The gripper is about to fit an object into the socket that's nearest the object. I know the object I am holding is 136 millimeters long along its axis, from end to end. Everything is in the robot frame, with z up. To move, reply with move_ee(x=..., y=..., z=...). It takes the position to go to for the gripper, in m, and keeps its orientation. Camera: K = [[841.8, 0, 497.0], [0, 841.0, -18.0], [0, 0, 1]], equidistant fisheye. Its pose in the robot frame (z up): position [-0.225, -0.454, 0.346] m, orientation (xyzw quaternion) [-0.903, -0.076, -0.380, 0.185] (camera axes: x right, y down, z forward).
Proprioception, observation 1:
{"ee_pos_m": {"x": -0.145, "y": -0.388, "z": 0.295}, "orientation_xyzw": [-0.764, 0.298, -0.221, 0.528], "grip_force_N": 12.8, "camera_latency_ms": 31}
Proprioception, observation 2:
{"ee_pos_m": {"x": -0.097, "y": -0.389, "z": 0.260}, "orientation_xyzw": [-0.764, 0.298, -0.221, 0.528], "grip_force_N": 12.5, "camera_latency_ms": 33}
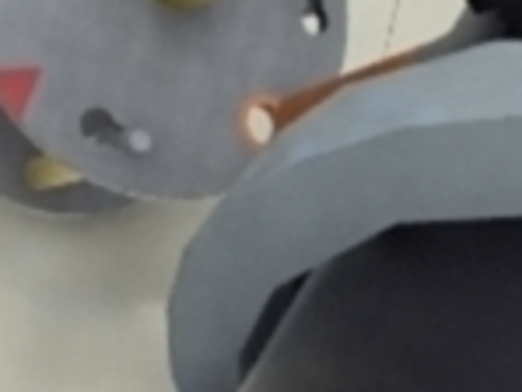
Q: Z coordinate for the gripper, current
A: 0.260 m

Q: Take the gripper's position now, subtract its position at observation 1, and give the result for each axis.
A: {"x": 0.048, "y": -0.001, "z": -0.035}
